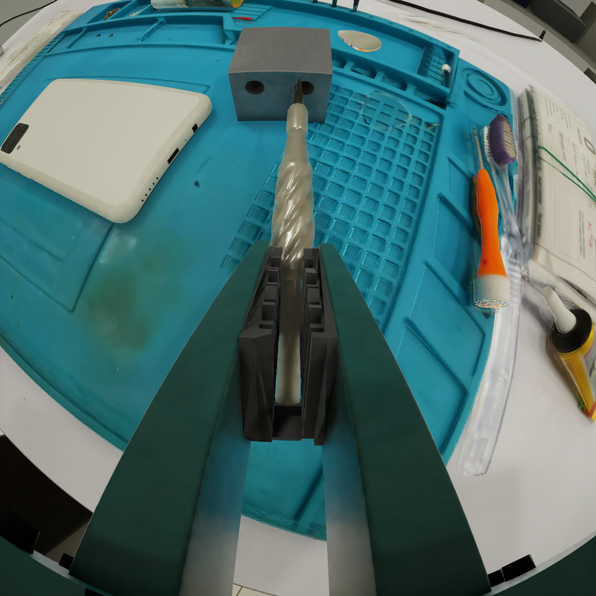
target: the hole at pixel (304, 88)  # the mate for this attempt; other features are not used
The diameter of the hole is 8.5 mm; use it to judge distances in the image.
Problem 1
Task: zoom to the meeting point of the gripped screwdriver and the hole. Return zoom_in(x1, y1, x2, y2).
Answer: zoom_in(250, 20, 350, 120)
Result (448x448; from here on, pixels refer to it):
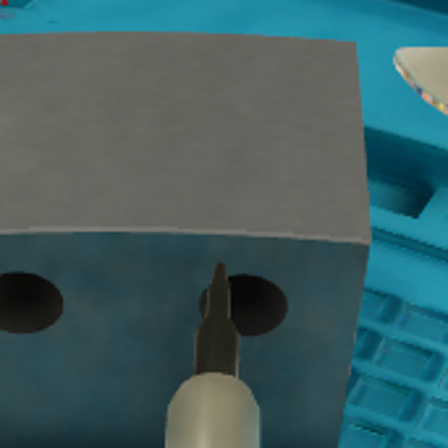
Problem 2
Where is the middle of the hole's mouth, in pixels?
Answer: (243, 306)
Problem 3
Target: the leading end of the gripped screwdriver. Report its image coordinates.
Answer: (220, 264)
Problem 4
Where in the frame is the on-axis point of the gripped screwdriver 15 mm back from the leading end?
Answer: (215, 373)
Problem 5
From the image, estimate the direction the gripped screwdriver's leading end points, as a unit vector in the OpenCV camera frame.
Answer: [0.03, -0.99, 0.11]
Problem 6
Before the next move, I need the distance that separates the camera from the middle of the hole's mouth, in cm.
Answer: 13.7 cm
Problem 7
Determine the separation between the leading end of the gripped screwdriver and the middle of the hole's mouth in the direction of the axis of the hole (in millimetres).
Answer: 3 mm
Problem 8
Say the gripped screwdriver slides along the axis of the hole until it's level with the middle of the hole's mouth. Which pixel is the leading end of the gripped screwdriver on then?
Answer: (221, 246)
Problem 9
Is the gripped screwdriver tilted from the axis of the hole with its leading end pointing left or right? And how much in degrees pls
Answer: 0°
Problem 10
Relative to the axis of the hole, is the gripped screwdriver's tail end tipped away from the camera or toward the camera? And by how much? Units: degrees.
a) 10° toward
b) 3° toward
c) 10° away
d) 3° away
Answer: d
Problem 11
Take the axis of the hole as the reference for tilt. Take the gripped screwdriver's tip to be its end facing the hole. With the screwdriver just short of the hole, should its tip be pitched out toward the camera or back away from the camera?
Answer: Back away from the camera
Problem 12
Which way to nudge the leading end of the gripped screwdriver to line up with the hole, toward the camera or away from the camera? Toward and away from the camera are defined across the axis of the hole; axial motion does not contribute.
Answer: Away
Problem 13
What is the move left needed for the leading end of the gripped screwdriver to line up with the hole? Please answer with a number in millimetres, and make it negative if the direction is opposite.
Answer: -2
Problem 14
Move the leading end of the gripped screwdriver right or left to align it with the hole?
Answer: Right
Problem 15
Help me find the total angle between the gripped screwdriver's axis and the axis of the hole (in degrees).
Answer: 3°
